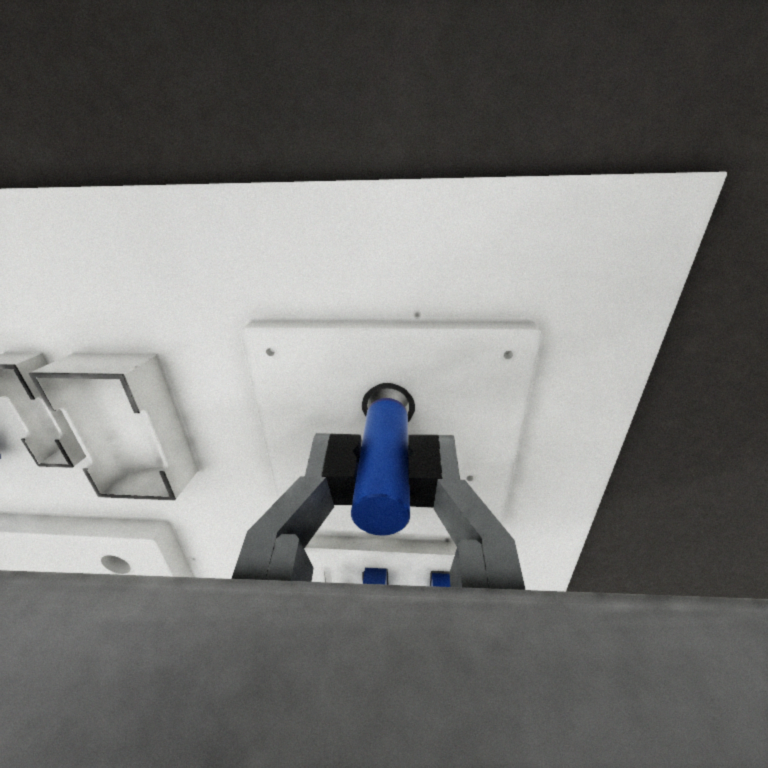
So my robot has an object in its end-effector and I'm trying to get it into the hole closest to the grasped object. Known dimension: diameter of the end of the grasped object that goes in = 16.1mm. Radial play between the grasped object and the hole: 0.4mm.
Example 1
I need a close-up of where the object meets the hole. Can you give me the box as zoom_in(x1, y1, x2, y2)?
zoom_in(310, 380, 490, 560)
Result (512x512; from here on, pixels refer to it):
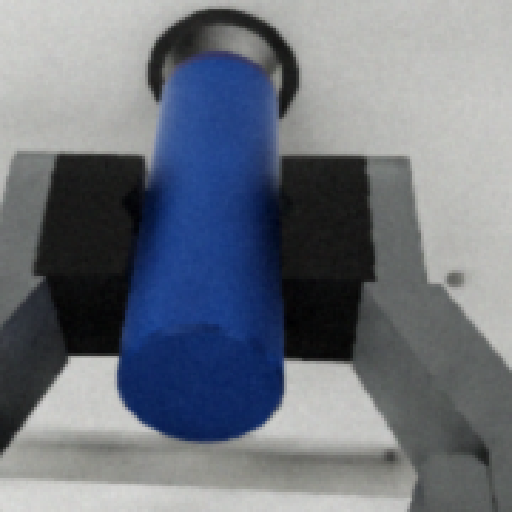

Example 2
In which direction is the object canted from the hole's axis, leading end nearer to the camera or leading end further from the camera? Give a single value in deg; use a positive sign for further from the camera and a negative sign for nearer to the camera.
0

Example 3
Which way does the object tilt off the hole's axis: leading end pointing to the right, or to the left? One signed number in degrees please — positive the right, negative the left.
-1

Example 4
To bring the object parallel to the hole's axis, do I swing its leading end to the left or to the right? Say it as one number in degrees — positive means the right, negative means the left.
1

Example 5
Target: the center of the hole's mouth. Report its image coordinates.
x=222, y=76

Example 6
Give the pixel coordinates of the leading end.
x=219, y=98

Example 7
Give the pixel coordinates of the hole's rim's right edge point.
x=281, y=82

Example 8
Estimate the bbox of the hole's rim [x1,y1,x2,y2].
[163, 24, 281, 125]

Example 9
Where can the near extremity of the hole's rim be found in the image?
x=228, y=24

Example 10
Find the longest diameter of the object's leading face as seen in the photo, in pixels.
116 px

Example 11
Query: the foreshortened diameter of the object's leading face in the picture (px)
96 px

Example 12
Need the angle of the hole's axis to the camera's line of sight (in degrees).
32°

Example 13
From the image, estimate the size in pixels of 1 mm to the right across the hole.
6.9

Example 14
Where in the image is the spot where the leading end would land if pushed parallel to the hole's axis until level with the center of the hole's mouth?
x=222, y=75
